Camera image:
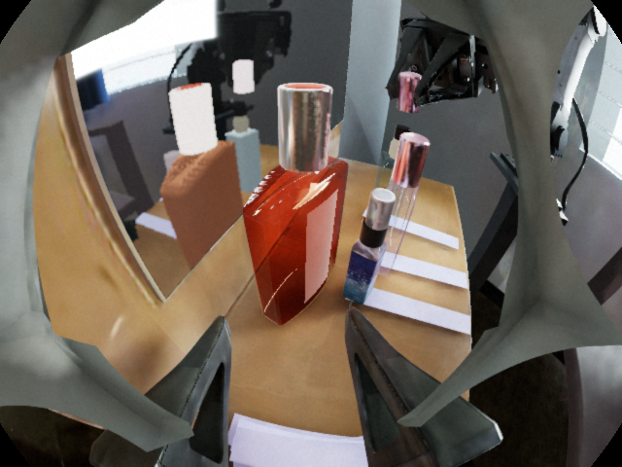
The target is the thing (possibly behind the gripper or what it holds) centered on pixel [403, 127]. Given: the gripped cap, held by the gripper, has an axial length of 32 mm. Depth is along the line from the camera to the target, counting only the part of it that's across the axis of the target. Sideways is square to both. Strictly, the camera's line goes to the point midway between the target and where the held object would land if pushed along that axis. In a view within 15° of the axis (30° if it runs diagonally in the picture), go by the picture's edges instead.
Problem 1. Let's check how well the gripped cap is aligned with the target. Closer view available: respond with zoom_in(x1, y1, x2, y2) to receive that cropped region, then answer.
zoom_in(370, 40, 470, 140)
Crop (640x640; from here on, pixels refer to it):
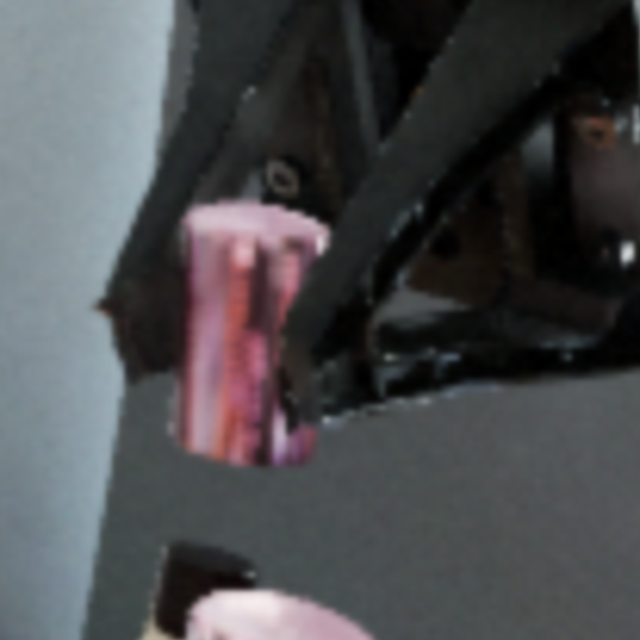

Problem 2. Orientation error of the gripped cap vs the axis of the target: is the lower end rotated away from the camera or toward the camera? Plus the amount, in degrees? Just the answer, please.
away, 7°

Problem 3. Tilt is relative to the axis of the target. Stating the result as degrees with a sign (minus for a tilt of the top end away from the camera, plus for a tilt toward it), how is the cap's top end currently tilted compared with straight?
+7°

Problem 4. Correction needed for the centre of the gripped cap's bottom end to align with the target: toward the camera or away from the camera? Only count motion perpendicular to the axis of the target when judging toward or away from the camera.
toward

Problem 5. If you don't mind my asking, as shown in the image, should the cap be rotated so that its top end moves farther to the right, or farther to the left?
Its top end should move 5° farther to the right.

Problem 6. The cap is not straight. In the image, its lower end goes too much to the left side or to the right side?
right
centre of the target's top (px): [211, 557]
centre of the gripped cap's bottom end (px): [243, 443]
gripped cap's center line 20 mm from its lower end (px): [253, 298]
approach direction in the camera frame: [-0.04, 0.75, 0.66]
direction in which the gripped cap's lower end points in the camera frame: [0.09, 0.69, 0.72]
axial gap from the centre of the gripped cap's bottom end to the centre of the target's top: 13.7 mm
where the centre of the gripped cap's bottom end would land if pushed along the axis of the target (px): [224, 540]
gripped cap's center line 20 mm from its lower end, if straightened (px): [268, 298]
